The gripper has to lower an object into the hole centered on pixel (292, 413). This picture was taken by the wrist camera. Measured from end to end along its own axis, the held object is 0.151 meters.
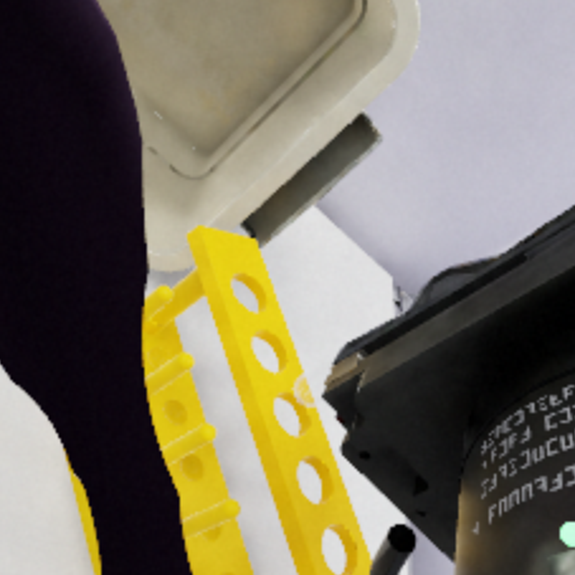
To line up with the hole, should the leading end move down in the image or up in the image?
Down
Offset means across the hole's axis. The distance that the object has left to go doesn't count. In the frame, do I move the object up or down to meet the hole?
down
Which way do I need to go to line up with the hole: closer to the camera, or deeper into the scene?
Deeper into the scene.
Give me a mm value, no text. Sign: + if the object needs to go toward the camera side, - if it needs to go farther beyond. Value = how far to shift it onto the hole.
-11.2
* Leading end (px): (299, 396)
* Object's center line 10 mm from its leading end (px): (315, 387)
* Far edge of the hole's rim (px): (305, 406)
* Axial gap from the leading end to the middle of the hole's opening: 16.7 mm
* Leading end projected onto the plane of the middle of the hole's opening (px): (273, 411)
